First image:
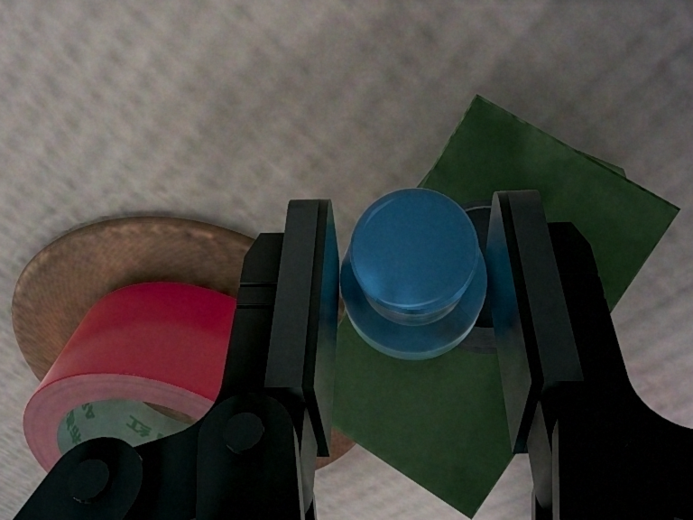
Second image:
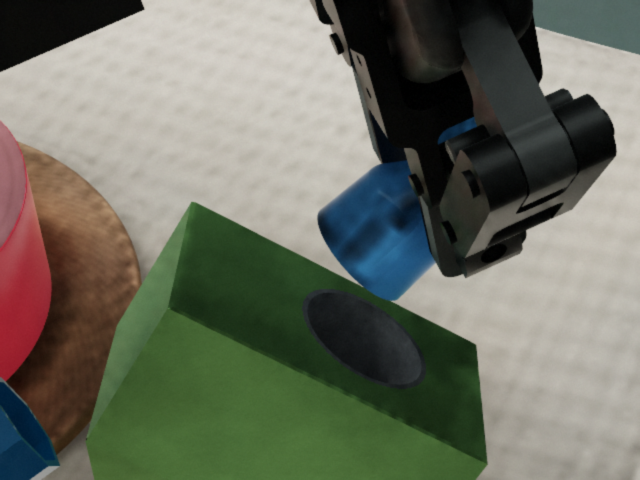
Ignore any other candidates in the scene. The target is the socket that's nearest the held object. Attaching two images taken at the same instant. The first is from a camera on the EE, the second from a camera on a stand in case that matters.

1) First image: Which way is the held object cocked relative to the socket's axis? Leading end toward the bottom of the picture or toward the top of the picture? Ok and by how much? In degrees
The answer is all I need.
14 deg down
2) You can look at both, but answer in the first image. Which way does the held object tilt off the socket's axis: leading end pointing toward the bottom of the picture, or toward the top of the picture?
down
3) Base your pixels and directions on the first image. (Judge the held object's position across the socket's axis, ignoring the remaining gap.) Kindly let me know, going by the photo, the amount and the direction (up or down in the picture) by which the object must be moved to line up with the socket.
Up, 2 mm
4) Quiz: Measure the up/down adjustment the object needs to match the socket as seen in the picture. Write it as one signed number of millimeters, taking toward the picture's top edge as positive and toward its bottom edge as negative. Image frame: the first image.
+2 mm
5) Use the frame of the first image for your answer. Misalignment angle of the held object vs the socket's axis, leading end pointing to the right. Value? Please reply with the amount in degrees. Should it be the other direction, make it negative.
-6
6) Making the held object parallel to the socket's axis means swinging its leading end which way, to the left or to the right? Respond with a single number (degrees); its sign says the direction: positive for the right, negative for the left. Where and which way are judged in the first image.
6
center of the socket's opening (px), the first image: (486, 277)
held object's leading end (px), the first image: (412, 291)
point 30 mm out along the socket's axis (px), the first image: (487, 291)
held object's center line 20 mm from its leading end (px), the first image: (412, 276)
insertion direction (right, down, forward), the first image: [0.20, -0.06, 0.98]
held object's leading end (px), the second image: (358, 254)
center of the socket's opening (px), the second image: (364, 337)
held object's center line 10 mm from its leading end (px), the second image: (388, 229)
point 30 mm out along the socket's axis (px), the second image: (429, 245)
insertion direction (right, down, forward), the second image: [-0.49, 0.75, 0.44]
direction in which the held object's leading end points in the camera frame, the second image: [-0.70, 0.62, 0.35]
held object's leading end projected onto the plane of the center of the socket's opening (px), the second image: (332, 294)
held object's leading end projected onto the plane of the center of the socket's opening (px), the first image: (418, 284)
